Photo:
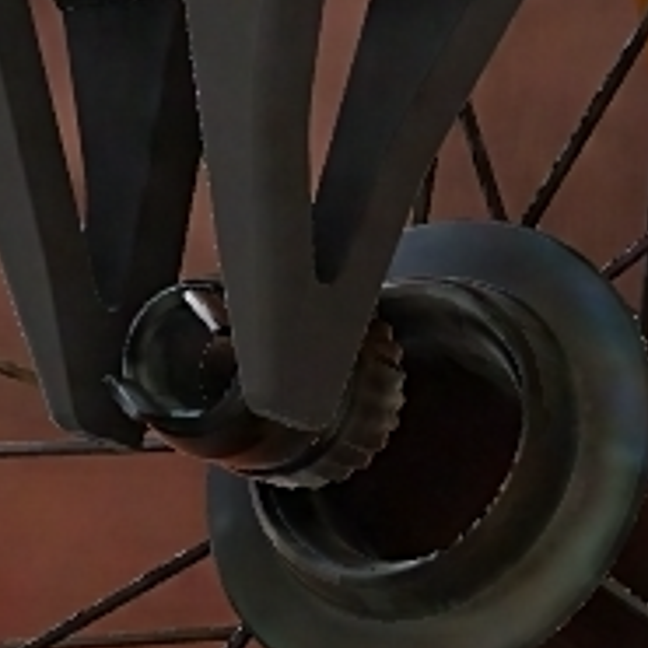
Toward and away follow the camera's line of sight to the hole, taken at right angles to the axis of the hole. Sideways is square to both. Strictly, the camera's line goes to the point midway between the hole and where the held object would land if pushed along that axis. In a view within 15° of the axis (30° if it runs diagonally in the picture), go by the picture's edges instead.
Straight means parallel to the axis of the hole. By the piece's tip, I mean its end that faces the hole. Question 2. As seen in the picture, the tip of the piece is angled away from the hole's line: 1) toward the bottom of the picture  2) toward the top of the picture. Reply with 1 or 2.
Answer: 2
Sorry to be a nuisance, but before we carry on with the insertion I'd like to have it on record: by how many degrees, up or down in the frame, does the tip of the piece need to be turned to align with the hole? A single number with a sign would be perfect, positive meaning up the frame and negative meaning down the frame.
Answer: -11°
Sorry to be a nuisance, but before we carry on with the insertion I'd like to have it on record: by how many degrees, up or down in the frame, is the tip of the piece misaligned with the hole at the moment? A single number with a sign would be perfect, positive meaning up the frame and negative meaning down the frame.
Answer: +11°
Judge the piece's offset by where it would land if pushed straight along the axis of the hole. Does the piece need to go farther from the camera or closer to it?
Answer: Closer to the camera, by 5.3 mm.
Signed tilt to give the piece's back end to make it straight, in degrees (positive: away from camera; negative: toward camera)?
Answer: +9°
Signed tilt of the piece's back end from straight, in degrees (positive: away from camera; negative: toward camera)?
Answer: -9°
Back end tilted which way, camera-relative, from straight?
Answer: Toward the camera.
